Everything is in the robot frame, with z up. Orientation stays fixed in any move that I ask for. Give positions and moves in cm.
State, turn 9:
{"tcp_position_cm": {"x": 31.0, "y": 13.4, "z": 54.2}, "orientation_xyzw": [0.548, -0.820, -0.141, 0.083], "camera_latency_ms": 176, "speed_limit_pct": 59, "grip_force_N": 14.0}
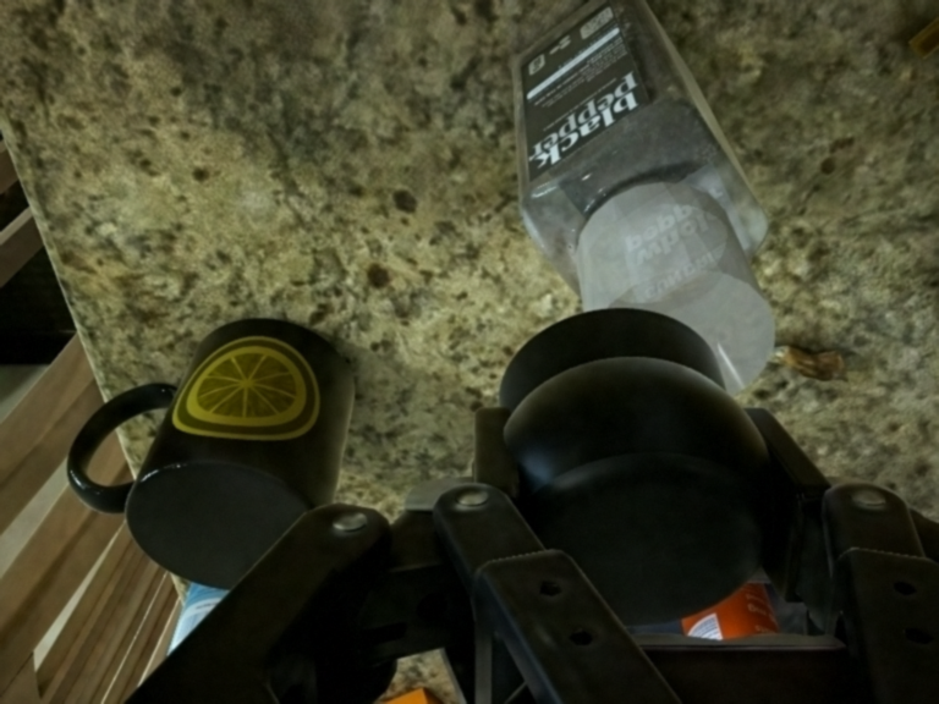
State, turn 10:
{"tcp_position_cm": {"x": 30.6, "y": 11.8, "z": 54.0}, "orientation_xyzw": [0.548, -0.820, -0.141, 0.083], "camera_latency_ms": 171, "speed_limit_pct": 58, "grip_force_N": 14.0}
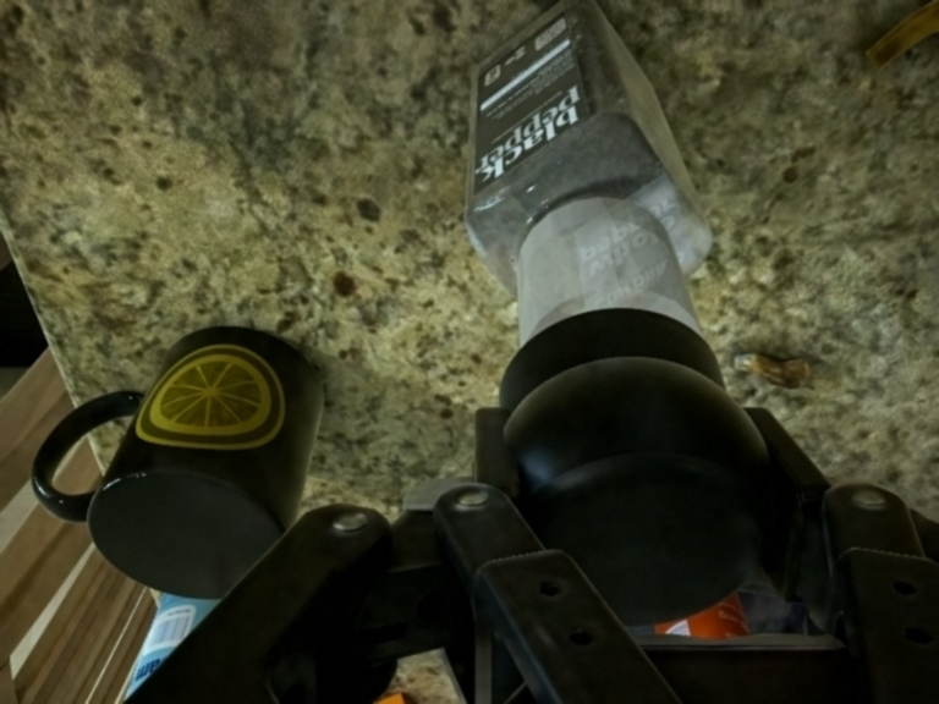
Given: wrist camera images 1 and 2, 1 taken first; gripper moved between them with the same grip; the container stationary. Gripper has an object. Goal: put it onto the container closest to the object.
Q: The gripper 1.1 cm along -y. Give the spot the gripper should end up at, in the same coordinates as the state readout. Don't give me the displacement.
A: {"x": 30.6, "y": 10.7, "z": 54.0}

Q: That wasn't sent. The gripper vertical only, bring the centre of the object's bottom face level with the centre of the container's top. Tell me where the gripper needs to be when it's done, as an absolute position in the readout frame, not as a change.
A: {"x": 30.6, "y": 11.8, "z": 52.7}
